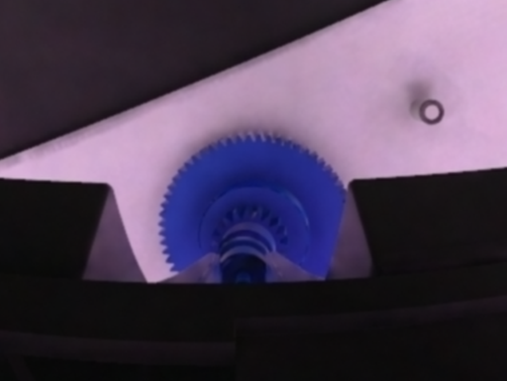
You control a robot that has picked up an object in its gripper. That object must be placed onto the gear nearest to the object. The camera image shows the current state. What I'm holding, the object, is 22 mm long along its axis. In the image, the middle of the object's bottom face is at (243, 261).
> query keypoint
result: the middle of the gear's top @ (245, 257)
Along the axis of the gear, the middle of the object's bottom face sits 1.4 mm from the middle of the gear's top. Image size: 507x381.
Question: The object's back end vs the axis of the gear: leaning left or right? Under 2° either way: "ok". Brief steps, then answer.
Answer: Leading end at (243, 261)
10 mm back along its center line: (243, 272)
If it were straight, that would be at (240, 272)
The difference has a component of 3.1 px right
At about 4.0 px/mm, that's 3.1 / 4.0 = 0.8 mm
Its back end leans asin(0.8 / 10) = 5° that way, so its leading end points left
Final answer: Right
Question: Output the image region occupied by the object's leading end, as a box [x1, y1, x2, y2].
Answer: [216, 236, 271, 286]
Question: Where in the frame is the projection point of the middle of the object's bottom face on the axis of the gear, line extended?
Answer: (244, 258)
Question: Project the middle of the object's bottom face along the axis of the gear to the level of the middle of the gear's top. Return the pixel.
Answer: (244, 260)
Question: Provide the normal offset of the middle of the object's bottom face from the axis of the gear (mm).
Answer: 0.9
